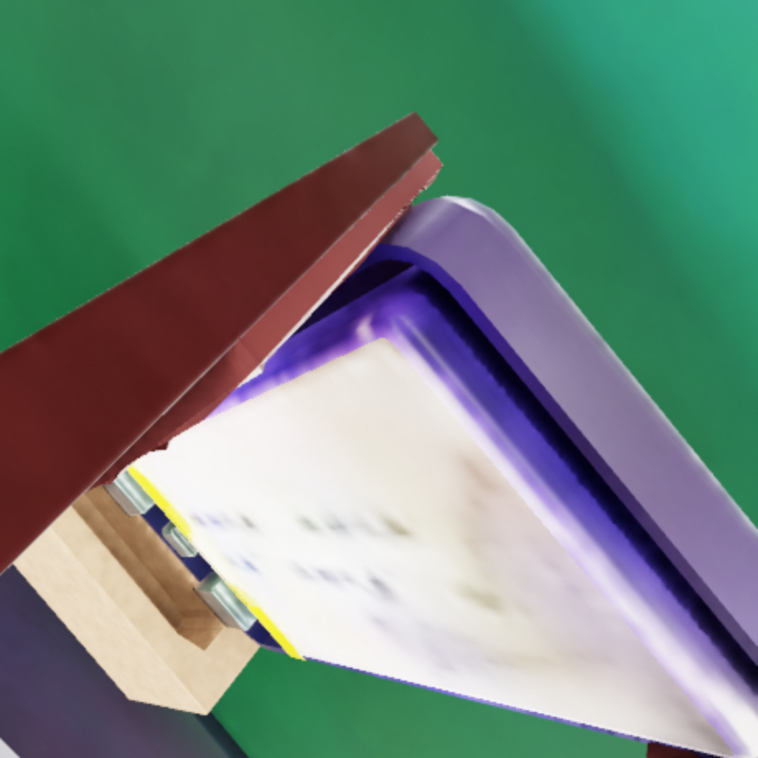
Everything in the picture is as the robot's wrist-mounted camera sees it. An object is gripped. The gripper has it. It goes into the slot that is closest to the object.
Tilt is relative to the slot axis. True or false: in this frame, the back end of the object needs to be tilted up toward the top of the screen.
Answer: True
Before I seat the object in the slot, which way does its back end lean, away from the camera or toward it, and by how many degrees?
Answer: Toward the camera, by 10 degrees.
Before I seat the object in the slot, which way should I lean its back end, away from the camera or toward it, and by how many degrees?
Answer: Away from the camera, by 10 degrees.
